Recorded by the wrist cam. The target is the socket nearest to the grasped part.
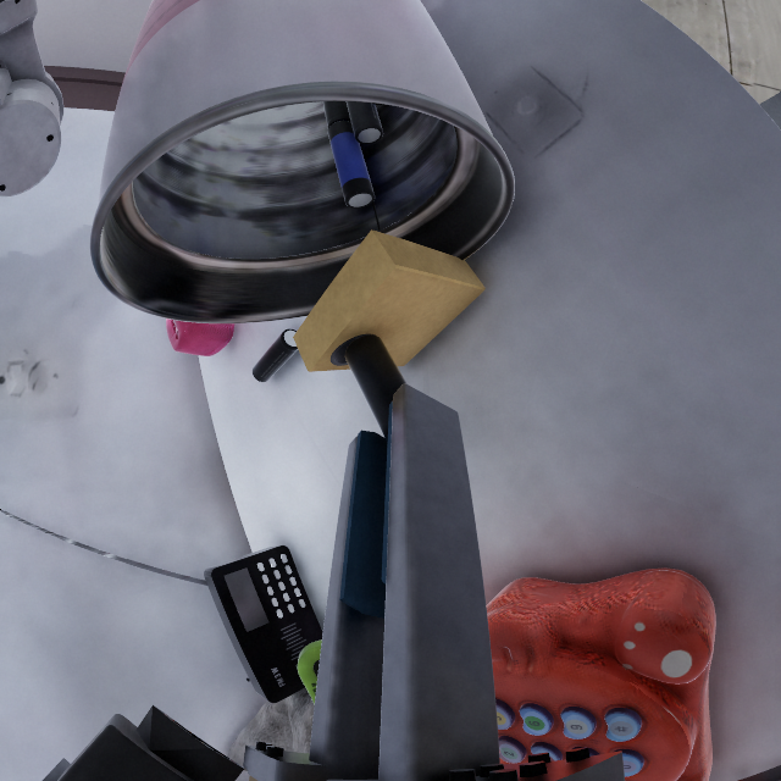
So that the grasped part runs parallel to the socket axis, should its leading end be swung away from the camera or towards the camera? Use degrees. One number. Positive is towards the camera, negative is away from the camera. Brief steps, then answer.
If it were straight, the grasped part would be seen about 64° from end-on
It's seen about 54° from end-on
Its back end leans 64 - 54 = 10° towards the camera, so its leading end points away from the camera
Final answer: 10
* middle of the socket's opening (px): (354, 350)
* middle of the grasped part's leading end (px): (361, 345)
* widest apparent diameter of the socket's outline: 44 px
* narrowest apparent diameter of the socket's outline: 19 px
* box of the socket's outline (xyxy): [334, 336, 374, 363]
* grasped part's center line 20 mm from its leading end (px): (385, 390)
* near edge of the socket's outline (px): (349, 341)
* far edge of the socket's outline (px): (359, 358)
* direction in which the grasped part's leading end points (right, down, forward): [-0.42, -0.78, 0.46]
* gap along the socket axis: 0.6 mm
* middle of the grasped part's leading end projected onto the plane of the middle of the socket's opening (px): (360, 344)
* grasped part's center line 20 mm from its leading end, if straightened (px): (387, 393)
